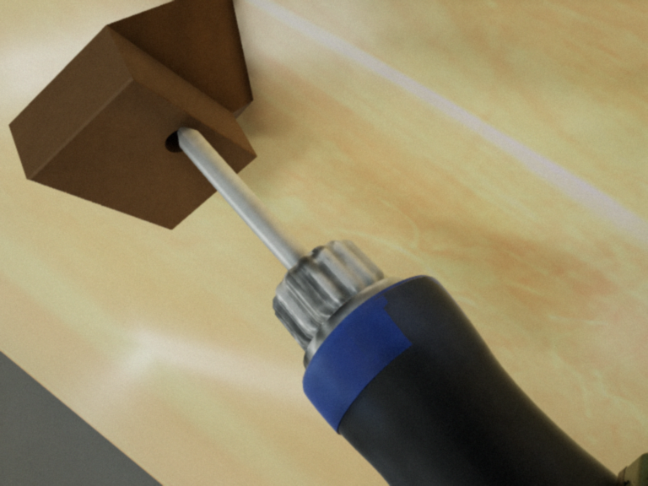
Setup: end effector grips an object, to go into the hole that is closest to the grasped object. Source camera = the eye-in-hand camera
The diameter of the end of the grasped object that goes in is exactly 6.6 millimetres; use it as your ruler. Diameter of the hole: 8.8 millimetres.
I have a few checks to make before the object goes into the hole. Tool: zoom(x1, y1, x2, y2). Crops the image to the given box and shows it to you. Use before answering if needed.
zoom(120, 60, 290, 230)
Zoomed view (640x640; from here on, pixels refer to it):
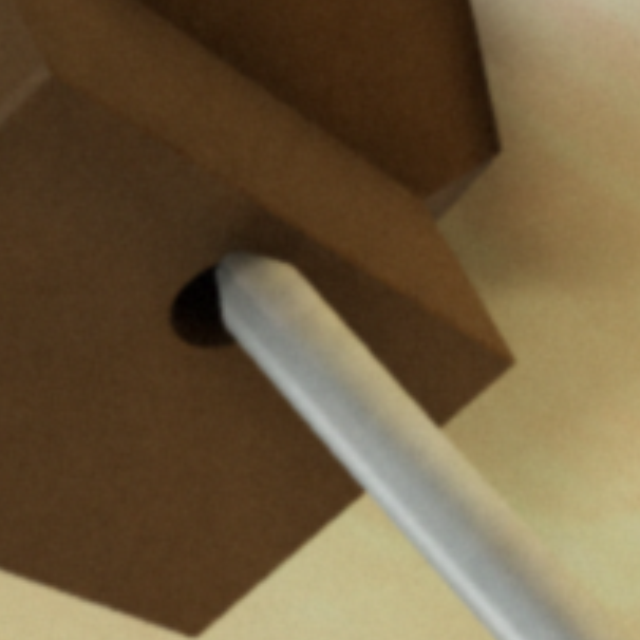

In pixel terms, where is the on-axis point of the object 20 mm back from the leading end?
(380, 440)

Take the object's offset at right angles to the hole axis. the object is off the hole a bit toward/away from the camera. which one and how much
toward, 4.2 mm

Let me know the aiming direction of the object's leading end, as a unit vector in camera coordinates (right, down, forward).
[-0.60, -0.67, 0.44]

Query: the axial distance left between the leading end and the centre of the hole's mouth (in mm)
0.9 mm

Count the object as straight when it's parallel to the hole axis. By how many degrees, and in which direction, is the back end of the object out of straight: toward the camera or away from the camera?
2.4°, toward the camera

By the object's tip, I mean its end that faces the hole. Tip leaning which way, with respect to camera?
Away from the camera.

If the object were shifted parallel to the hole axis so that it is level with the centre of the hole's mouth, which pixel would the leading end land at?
(230, 259)

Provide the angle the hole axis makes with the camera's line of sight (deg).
49.2°

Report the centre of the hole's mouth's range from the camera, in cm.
16.9 cm

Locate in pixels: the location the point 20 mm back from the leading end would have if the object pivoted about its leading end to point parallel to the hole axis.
(341, 471)

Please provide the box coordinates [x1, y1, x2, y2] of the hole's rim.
[169, 259, 283, 347]

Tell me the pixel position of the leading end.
(235, 267)

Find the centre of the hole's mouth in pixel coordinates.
(227, 304)

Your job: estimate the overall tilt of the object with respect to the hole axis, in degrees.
9.7°
